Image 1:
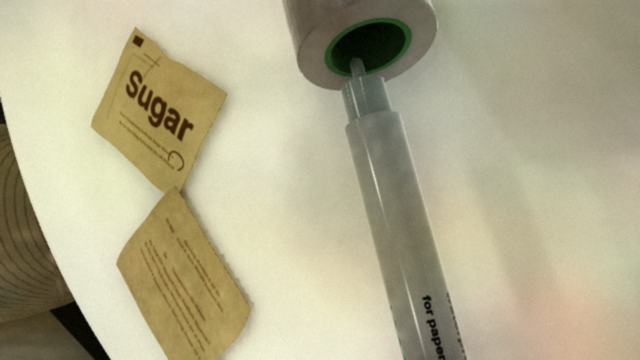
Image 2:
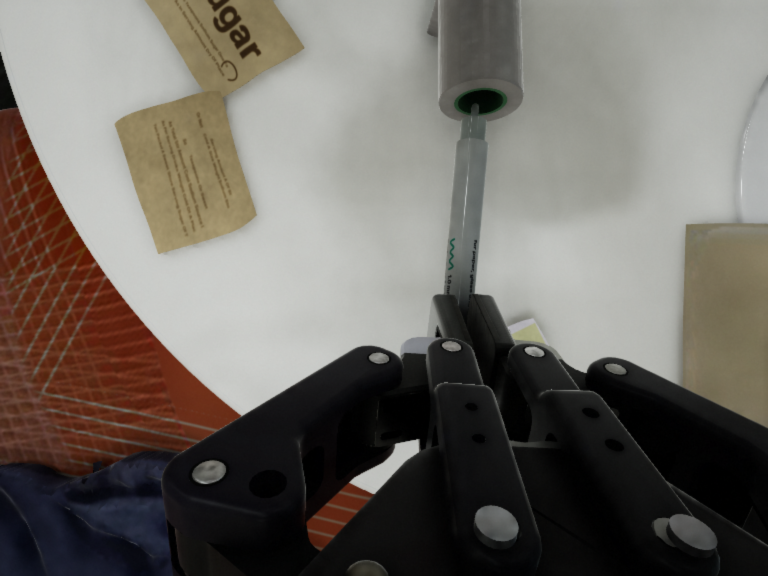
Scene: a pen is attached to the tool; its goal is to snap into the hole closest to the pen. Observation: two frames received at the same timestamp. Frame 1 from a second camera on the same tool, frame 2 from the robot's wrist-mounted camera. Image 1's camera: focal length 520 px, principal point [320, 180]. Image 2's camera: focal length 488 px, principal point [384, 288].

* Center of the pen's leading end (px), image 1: [354, 58]
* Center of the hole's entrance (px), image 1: [368, 49]
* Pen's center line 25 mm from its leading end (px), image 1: [384, 167]
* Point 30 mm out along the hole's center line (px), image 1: [408, 173]
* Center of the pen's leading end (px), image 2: [475, 103]
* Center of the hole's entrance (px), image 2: [480, 102]
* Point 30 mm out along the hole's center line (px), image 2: [481, 179]
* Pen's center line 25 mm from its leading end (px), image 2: [469, 170]
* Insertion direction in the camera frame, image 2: [0.02, -0.99, 0.16]
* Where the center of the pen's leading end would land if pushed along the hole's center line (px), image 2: [475, 98]
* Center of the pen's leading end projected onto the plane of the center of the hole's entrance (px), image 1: [352, 50]
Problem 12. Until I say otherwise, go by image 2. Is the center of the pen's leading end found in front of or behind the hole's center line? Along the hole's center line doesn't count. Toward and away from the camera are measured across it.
In front
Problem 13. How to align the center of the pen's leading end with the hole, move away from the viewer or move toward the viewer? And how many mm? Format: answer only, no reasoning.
Away, 3.2 mm
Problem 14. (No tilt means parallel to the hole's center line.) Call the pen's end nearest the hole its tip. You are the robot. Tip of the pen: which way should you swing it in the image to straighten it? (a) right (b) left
b
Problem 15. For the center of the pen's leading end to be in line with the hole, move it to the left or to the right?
Right
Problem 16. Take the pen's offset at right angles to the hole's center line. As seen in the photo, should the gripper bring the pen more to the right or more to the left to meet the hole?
It should bring it more to the right.
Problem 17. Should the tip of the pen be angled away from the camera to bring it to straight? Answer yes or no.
yes
